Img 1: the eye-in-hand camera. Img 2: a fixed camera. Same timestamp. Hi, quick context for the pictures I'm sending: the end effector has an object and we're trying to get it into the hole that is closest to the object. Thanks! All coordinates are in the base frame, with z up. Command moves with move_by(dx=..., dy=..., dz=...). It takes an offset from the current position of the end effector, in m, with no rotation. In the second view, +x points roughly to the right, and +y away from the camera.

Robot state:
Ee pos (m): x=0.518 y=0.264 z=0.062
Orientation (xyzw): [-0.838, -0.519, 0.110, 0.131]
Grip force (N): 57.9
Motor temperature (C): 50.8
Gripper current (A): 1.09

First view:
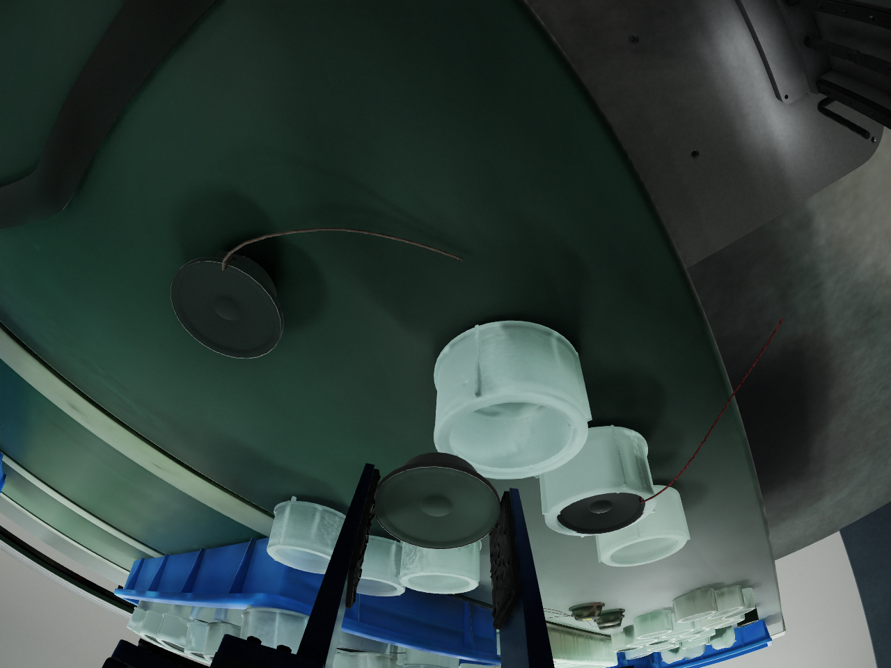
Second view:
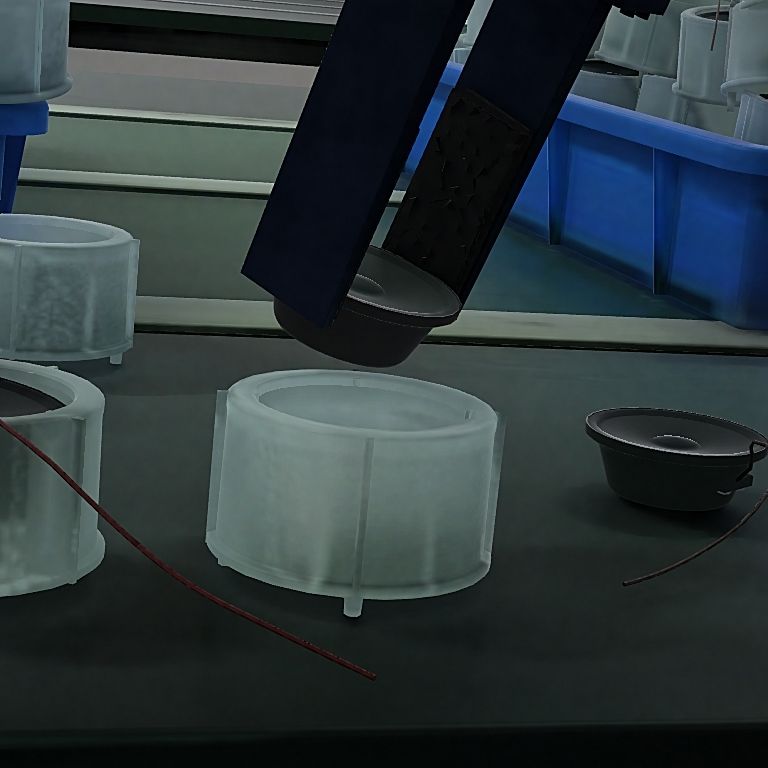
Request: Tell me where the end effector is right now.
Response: x=0.518 y=0.264 z=0.062
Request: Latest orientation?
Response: [-0.838, -0.519, 0.110, 0.131]
